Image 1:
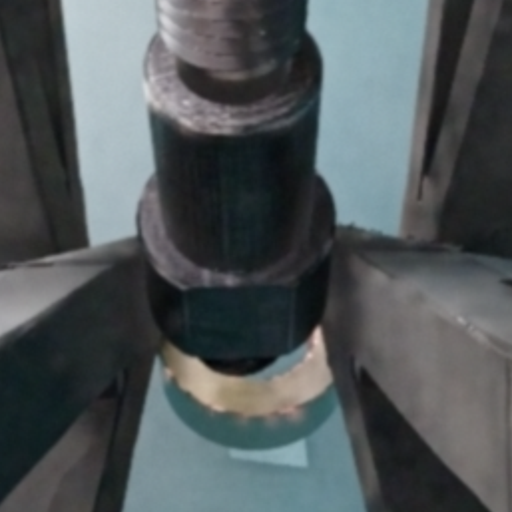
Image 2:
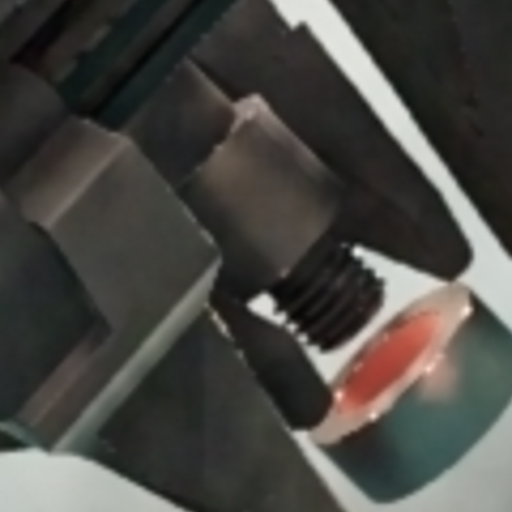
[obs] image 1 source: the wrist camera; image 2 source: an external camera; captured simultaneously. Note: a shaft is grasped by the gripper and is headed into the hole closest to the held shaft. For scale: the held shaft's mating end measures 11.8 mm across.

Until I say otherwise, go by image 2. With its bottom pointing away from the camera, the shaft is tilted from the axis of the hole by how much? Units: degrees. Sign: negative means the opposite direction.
-2
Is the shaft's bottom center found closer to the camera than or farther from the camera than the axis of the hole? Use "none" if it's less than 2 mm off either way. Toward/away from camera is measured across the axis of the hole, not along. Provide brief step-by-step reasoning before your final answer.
Image 2: bottom at (358,322), hole at (387,361)
Image 1: bottom at (237,337), hole at (255,325)
Let g be the gap along the axis, d the offset away from image 2's camera, and s the offset to the right in image 2
s ≈ 0.8 mm
In image 2 it looks 5.5 mm out along the axis: 0.96 g + 0.28 d = 5.5
In image 1 it looks -1.5 mm out along the axis: 0.51 g - 0.82 d + 0.25 s = -1.5
Solving: g = 4.3 mm, d = 4.8 mm
So: farther
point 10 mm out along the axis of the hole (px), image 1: (256,282)
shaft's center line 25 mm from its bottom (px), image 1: (234,220)
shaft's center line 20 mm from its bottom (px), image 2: (235,199)
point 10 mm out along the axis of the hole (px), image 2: (327,300)
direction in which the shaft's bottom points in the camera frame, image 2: [0.68, 0.69, 0.25]
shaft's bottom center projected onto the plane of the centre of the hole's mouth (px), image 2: (384,348)
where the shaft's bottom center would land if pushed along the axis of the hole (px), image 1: (237,355)
